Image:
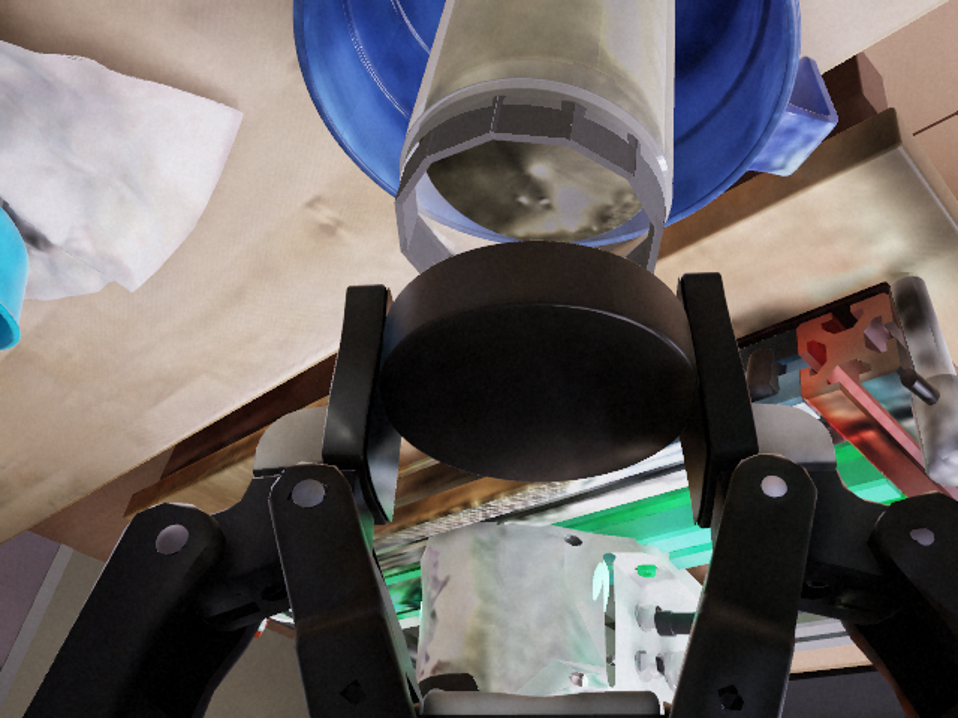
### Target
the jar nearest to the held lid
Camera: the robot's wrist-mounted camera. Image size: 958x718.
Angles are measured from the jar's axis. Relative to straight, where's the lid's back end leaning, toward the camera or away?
It's leaning toward the camera.

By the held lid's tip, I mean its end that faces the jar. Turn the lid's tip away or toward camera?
toward

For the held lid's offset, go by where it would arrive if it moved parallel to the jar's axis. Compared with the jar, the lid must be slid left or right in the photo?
Left

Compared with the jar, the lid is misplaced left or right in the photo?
Right

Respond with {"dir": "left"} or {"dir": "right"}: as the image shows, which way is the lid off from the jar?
{"dir": "right"}

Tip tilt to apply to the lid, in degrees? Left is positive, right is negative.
-7.1°

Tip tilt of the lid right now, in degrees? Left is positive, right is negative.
+7.1°

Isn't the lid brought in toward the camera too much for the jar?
No

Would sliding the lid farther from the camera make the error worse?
Yes
